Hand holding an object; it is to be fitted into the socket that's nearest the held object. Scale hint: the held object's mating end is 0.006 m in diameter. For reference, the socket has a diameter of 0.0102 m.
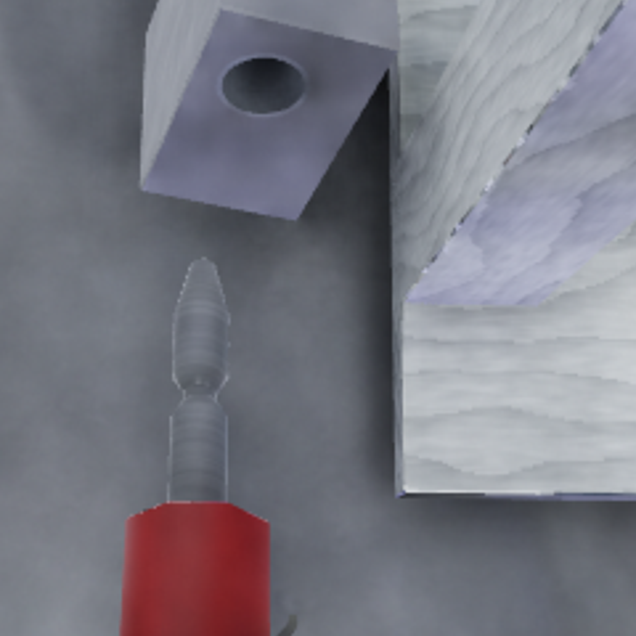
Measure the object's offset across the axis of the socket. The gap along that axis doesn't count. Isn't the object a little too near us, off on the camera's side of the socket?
Yes

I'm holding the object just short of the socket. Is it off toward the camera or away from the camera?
It's off toward the camera.

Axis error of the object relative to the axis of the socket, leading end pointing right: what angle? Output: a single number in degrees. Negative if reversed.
+1
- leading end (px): (202, 264)
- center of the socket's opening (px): (263, 86)
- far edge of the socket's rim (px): (262, 113)
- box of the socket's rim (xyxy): [221, 57, 304, 113]
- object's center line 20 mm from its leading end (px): (199, 422)
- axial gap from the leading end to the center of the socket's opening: 27.5 mm
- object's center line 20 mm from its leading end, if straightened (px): (201, 422)
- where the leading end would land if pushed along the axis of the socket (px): (204, 79)
